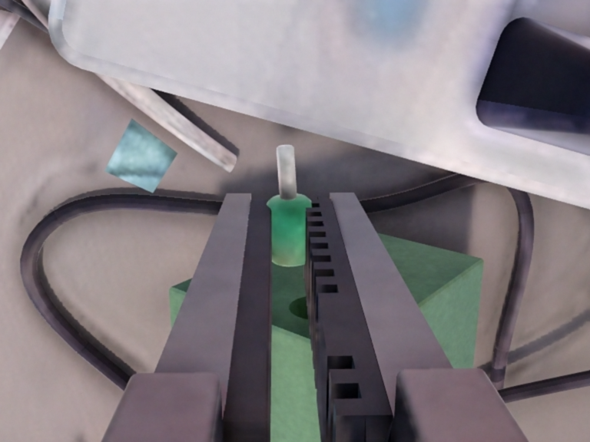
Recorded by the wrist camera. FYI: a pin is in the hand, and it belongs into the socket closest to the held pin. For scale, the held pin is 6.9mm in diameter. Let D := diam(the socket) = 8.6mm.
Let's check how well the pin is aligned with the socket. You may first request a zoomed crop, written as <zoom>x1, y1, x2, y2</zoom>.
<zoom>110, 60, 430, 380</zoom>
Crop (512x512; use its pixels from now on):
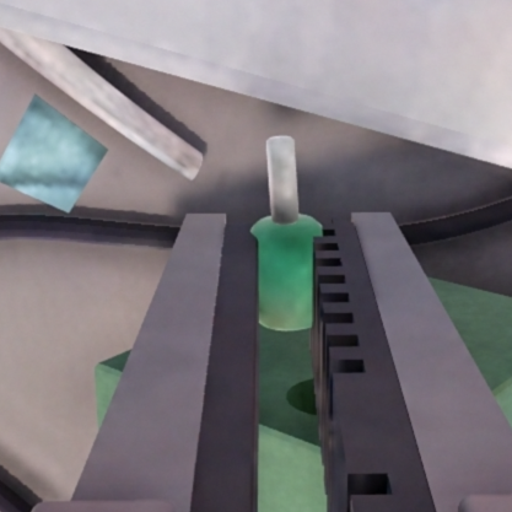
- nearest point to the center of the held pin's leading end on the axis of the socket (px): (332, 301)
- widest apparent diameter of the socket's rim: 88 px
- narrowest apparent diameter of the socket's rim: 39 px
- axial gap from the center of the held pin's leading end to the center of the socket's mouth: 9.9 mm
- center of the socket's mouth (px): (330, 396)
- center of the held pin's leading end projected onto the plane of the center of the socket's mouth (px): (291, 417)
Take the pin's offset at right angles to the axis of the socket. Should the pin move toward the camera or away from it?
away
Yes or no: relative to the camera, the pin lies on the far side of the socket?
No
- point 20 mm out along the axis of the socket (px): (333, 197)
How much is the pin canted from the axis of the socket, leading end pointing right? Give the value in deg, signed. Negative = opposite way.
4
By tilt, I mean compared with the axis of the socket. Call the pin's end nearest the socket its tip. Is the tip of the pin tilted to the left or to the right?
The tip is tilted to the right.
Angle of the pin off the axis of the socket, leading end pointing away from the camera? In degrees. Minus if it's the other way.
0
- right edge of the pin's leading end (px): (330, 316)
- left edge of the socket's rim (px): (285, 395)
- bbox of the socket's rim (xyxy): [286, 377, 374, 416]
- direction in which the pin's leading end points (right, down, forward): [0.06, 0.95, 0.32]
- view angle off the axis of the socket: 64 degrees
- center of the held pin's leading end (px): (291, 318)
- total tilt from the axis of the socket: 4 degrees
